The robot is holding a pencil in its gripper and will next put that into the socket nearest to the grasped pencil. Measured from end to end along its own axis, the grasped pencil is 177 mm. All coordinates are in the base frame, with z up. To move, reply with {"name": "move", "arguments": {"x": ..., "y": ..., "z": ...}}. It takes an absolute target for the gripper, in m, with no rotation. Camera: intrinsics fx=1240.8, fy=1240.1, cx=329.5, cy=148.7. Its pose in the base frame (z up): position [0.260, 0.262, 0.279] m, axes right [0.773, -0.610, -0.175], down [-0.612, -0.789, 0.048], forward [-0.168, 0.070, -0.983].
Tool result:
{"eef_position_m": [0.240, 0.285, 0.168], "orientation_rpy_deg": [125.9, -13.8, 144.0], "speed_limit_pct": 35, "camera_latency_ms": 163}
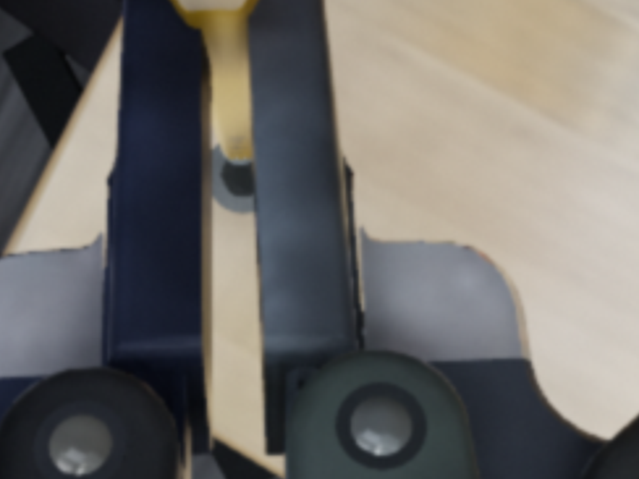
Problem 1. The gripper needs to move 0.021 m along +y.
{"name": "move", "arguments": {"x": 0.240, "y": 0.306, "z": 0.168}}
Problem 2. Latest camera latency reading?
163 ms
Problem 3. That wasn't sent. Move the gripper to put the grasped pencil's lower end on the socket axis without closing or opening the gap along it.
{"name": "move", "arguments": {"x": 0.235, "y": 0.281, "z": 0.168}}
